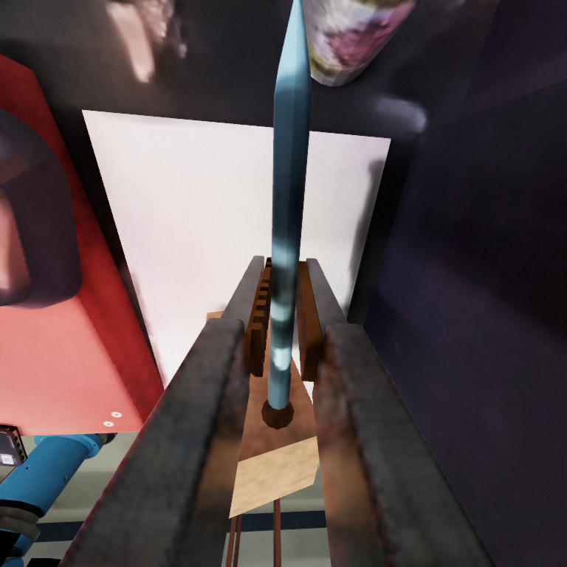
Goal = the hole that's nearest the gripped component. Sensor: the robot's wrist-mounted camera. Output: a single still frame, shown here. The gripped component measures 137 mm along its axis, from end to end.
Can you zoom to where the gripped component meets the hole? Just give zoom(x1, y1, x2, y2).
zoom(220, 350, 330, 460)
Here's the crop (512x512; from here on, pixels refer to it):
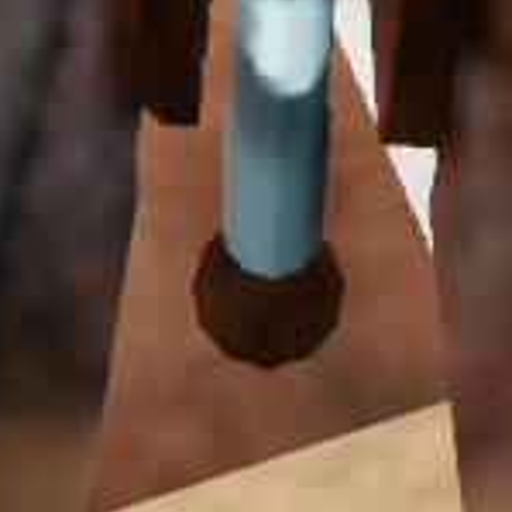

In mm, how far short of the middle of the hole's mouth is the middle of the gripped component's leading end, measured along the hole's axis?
1.9 mm

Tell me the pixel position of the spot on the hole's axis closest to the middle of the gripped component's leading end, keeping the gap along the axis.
(269, 273)

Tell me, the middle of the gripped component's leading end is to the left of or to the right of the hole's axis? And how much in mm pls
right, 0.1 mm

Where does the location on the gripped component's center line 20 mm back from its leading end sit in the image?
(278, 108)

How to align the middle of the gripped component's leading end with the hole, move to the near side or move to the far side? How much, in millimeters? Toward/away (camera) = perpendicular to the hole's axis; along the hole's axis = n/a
near side, 4.3 mm

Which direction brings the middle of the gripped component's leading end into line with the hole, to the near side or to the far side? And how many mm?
near side, 4.3 mm

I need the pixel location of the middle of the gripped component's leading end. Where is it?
(272, 235)

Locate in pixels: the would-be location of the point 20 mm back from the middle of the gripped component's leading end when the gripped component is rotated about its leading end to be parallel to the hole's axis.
(279, 110)

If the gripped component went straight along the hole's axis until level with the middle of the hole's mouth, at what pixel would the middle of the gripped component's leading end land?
(271, 245)

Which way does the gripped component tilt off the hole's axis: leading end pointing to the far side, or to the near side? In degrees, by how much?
near side, 1 deg

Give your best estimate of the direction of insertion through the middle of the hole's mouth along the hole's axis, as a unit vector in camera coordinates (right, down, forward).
[-0.05, 0.90, 0.43]

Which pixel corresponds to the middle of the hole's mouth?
(268, 284)

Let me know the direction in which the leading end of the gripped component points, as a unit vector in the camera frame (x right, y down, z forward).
[-0.04, 0.91, 0.42]
